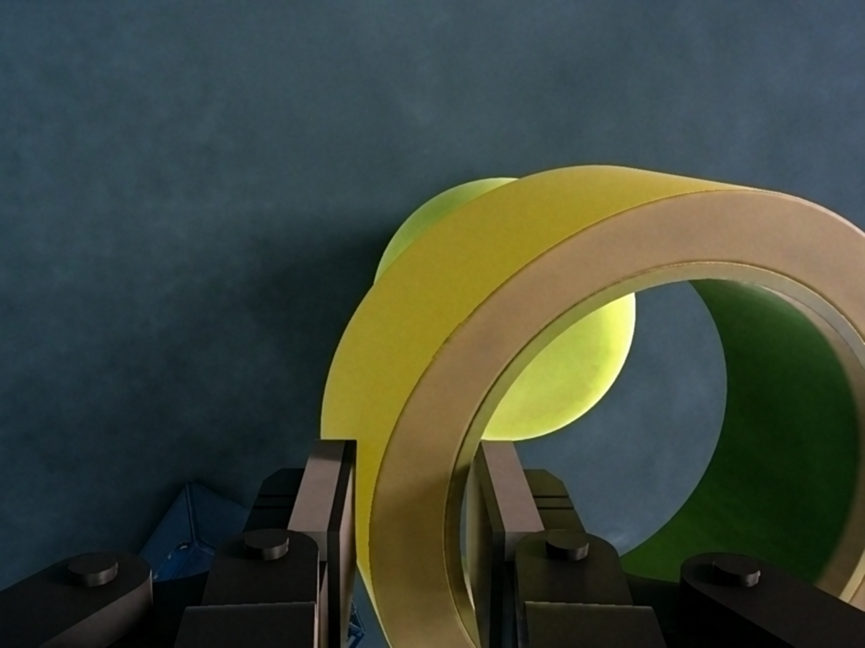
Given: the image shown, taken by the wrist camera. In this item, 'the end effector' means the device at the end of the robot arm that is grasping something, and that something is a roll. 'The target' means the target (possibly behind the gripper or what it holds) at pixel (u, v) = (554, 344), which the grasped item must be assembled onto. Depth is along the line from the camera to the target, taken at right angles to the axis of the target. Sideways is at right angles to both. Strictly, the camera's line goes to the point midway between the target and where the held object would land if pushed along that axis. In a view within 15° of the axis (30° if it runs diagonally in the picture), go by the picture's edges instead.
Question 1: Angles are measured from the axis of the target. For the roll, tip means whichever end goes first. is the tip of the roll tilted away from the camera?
yes
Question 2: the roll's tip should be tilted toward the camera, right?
yes
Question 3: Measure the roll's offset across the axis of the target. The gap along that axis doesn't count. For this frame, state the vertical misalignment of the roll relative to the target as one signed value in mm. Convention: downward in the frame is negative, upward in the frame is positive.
-9.9 mm
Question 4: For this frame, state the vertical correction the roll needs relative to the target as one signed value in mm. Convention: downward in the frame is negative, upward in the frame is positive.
+9.9 mm
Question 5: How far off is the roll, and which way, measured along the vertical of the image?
9.9 mm toward the bottom
